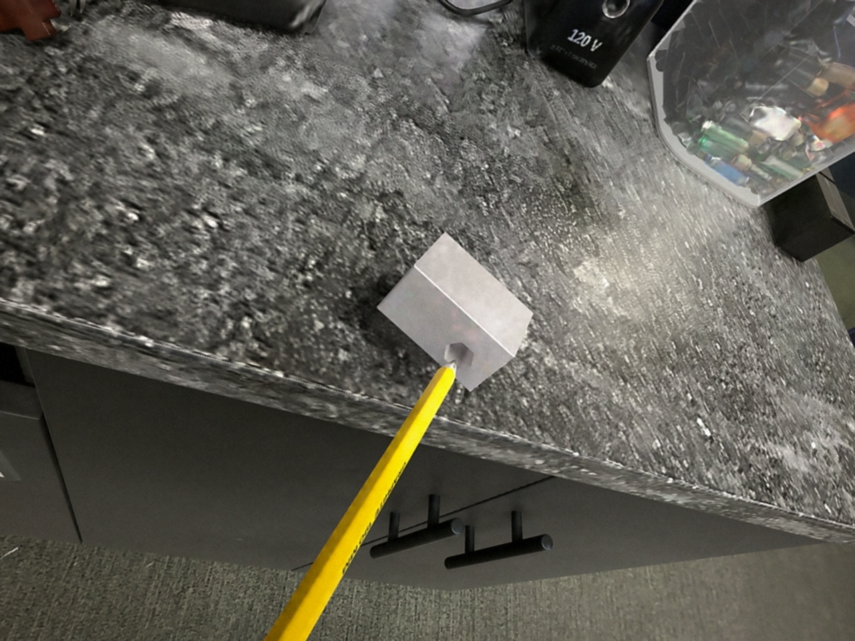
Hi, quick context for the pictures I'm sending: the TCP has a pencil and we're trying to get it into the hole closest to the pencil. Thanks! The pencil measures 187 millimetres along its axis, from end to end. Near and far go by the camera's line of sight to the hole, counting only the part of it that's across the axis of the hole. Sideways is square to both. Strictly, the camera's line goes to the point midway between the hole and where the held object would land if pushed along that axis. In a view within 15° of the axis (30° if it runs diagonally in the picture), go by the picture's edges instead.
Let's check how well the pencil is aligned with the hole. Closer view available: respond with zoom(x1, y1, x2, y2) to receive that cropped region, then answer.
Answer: zoom(400, 310, 520, 430)
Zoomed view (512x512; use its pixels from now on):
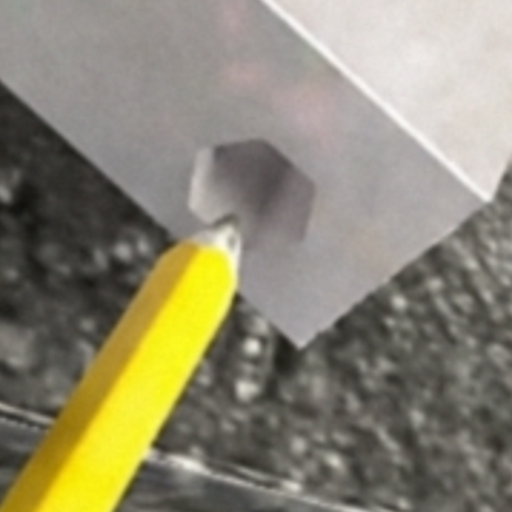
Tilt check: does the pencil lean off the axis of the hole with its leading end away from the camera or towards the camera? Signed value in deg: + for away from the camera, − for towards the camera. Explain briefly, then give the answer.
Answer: Leading end at [232, 220]
30 mm back along its center line: [125, 395]
If it were straight, that would be at [116, 418]
The difference has a component of 23.2 px towards the camera
At about 8.64 px/mm, that's 23.2 / 8.64 = 2.7 mm
Its rear end leans asin(2.7 / 30) = 5° that way, so its leading end points away from the camera
Answer: +5
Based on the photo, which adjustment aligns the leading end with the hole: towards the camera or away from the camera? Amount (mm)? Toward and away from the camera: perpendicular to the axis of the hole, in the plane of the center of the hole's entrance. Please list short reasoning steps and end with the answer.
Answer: Leading end at [232, 220], hole at [251, 196]
Gap along the axis ≈ 7.0 mm
Pushed straight in, it lands at [256, 180]
Its miss has a component of 16.1 px towards the camera
Scale that way ≈ 8.12 px/mm
Offset = 16.1 / 8.12 = 2.0 mm
Answer: 2.0 mm away
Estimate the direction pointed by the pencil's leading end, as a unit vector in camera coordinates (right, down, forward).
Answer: [0.34, -0.42, 0.84]
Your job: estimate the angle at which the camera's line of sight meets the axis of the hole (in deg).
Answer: 39
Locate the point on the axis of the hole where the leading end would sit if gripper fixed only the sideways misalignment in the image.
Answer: [227, 236]
